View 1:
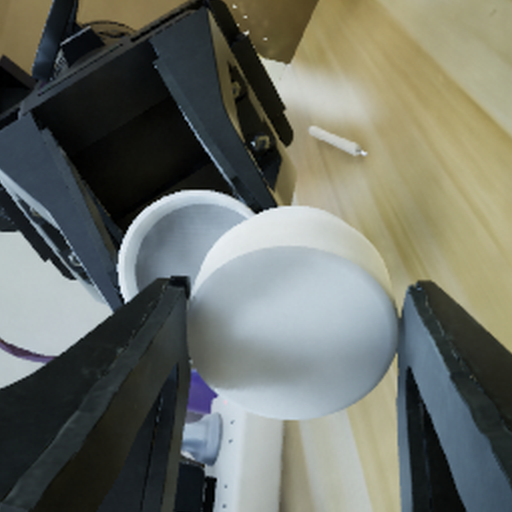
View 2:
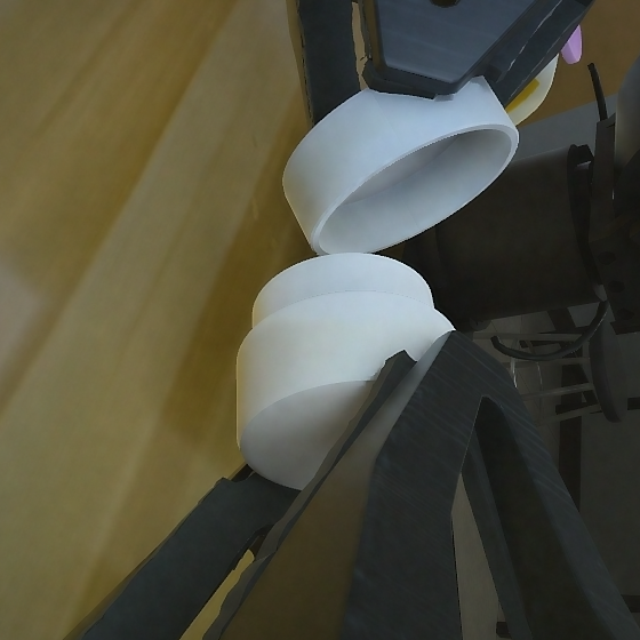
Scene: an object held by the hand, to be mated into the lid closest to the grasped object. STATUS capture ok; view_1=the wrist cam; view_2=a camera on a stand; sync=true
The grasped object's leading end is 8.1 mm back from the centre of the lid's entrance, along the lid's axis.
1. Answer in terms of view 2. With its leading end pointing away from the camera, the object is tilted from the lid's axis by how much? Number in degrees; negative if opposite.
+26
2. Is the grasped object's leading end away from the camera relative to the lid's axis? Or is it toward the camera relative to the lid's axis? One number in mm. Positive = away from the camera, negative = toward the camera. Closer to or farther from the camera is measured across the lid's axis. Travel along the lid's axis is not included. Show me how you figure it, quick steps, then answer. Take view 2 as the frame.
Leading end at (341, 314), lid at (414, 198)
Gap along the axis ≈ 8.1 mm
Pushed straight in, it lands at (320, 271)
Its miss has a component of 19.9 px away from the camera
Scale that way ≈ 2.1 px/mm
Offset = 19.9 / 2.1 = 9.5 mm
So: +9.5
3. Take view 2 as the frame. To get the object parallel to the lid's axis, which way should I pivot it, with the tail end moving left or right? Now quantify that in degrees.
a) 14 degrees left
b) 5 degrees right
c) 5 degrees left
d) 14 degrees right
d
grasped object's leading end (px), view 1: (295, 275)
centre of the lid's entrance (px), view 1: (196, 268)
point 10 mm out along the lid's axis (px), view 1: (188, 264)
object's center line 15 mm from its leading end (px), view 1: (292, 314)
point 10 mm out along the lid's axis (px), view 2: (445, 255)
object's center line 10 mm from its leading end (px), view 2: (347, 365)
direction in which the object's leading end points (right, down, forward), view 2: [-0.02, -0.80, 0.61]
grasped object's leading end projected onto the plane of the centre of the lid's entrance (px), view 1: (295, 278)
